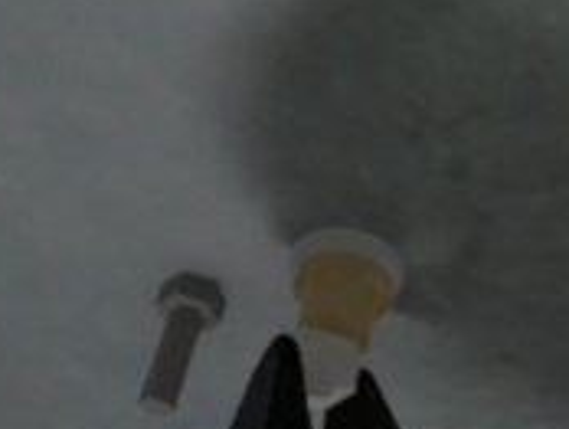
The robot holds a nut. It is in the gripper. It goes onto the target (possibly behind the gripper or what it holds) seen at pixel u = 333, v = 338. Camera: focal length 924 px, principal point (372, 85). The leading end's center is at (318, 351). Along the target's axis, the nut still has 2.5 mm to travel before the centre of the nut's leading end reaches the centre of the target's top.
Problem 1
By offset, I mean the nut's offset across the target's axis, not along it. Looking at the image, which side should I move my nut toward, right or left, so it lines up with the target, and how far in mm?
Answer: Right, 1.5 mm
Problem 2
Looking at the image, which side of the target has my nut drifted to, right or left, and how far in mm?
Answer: Left, 1.5 mm
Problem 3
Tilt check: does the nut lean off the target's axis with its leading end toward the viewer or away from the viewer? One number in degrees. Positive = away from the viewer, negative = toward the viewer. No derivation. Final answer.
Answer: -6
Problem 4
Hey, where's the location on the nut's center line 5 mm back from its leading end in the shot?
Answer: (311, 388)
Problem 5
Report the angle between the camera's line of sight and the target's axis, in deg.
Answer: 57 degrees
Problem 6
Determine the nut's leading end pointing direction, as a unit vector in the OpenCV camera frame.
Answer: [0.14, -0.72, 0.68]
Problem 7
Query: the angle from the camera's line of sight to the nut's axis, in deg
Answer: 64 degrees
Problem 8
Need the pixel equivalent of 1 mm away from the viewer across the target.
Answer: 4.3
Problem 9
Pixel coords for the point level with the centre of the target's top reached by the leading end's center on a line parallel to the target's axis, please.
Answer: (321, 335)
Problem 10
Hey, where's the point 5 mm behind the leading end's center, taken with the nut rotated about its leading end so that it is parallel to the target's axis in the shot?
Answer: (311, 386)
